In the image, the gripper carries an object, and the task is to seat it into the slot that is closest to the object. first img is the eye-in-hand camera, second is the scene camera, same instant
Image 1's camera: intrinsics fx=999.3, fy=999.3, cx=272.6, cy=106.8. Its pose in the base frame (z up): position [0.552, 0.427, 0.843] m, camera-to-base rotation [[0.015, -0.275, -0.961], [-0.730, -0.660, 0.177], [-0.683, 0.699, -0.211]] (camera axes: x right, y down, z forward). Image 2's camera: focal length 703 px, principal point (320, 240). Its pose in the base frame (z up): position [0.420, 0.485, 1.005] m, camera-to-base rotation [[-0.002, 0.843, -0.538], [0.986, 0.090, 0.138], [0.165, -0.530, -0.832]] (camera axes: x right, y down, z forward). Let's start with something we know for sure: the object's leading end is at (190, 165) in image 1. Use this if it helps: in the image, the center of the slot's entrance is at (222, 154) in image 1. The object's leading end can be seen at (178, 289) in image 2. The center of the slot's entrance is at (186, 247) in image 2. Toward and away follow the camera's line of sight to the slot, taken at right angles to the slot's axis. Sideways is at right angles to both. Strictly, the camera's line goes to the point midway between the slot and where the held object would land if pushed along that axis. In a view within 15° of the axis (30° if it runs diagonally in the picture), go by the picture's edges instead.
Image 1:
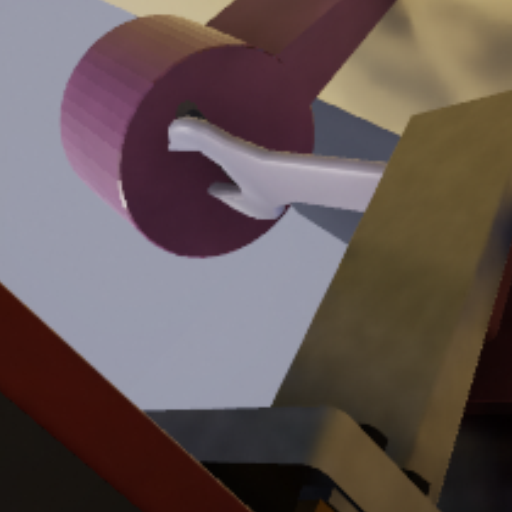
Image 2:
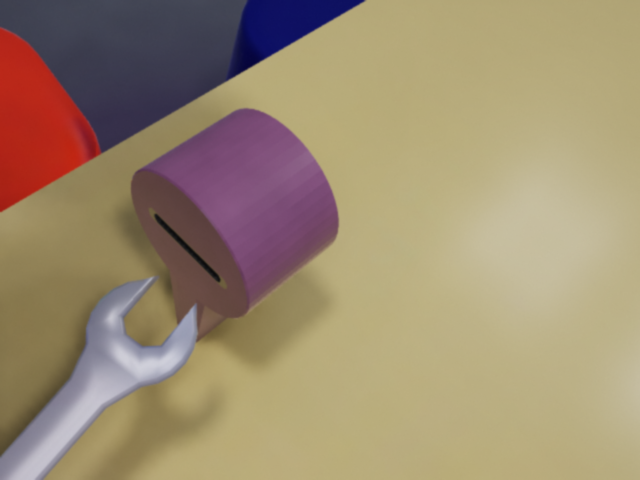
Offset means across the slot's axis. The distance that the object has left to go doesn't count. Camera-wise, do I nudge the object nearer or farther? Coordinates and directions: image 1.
farther
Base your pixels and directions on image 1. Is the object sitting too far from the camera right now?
No
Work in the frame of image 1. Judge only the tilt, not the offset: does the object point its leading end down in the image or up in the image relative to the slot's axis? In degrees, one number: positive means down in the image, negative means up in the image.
13
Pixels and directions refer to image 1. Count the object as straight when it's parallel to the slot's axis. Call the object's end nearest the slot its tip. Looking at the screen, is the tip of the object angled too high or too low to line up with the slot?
Too low
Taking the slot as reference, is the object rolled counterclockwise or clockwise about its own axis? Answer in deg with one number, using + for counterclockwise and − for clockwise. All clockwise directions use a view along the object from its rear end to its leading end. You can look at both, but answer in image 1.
-1
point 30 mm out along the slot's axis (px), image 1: (283, 192)
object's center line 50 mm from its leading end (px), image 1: (317, 181)
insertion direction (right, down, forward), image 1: [-0.52, -0.26, 0.82]
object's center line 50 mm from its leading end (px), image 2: (56, 427)
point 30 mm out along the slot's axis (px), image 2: (110, 301)
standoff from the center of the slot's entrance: 15.4 mm
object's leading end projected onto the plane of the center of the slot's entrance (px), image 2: (217, 260)
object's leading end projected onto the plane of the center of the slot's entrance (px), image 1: (163, 146)
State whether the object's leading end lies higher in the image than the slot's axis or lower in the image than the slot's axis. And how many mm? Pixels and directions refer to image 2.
lower, 9.1 mm
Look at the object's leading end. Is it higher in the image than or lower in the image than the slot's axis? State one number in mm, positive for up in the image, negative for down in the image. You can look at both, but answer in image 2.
-9.1
